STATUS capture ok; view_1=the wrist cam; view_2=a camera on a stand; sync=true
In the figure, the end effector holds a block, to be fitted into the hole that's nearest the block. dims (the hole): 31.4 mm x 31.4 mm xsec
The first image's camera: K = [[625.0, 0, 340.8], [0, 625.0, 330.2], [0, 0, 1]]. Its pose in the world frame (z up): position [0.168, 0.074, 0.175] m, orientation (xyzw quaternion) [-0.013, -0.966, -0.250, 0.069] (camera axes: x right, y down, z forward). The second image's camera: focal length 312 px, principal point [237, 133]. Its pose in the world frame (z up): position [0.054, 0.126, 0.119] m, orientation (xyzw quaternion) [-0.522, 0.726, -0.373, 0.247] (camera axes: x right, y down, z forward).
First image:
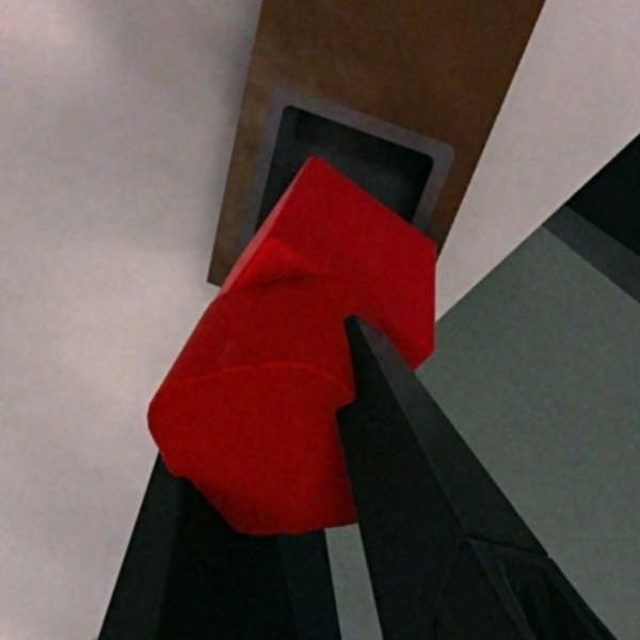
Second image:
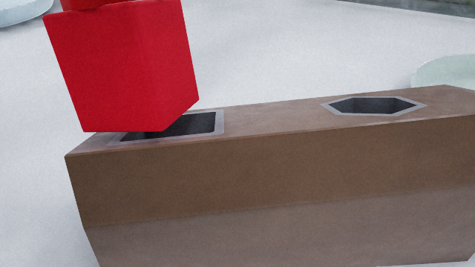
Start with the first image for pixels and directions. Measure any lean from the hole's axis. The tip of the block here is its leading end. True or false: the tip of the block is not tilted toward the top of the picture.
False
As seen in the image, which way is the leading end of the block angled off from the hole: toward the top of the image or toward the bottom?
top
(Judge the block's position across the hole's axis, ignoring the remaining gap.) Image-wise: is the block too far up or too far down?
Too far down
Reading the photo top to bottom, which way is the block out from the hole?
Toward the bottom
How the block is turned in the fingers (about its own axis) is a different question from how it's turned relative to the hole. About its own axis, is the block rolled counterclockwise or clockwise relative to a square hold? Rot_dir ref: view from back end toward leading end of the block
Counterclockwise
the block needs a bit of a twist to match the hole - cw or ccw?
ccw
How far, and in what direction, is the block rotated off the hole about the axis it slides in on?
19 degrees clockwise
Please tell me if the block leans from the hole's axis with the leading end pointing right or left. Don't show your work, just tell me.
Left
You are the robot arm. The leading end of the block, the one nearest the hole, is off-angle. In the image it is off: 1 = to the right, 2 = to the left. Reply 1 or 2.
2
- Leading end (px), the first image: [333, 255]
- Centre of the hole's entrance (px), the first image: [337, 204]
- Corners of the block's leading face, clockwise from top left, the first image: [312, 152], [439, 245], [350, 342], [234, 265]
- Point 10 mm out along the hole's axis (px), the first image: [325, 219]
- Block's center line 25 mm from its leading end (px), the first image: [312, 319]
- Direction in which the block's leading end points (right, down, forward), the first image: [0.13, -0.55, 0.83]
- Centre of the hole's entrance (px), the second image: [173, 124]
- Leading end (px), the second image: [145, 114]
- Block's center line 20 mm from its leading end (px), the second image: [130, 59]
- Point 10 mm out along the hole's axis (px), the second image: [169, 98]
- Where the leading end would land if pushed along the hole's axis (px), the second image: [148, 129]
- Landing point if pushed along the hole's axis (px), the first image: [339, 246]
